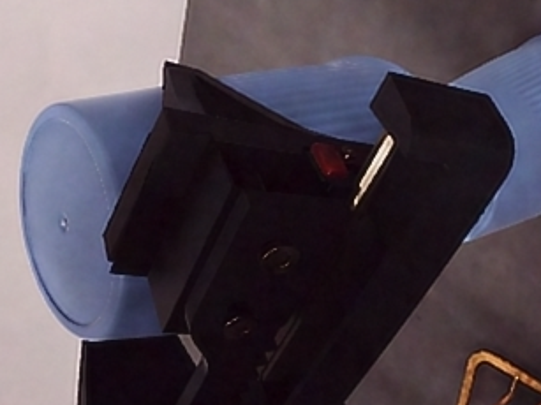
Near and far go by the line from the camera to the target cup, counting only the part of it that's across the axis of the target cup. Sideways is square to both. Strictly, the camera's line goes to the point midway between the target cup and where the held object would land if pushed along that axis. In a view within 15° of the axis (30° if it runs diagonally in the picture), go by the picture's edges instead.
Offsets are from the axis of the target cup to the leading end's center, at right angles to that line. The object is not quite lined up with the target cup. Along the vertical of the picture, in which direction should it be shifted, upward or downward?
Downward
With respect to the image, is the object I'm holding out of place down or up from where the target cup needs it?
up
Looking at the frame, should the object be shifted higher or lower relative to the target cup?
Lower
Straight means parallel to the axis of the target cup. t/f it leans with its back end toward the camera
true
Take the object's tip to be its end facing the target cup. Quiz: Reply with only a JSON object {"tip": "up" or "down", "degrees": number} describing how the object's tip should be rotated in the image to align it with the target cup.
{"tip": "up", "degrees": 7}
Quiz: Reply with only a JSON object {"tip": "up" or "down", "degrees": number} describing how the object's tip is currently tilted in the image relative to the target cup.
{"tip": "down", "degrees": 7}
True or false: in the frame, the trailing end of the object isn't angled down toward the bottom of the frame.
True
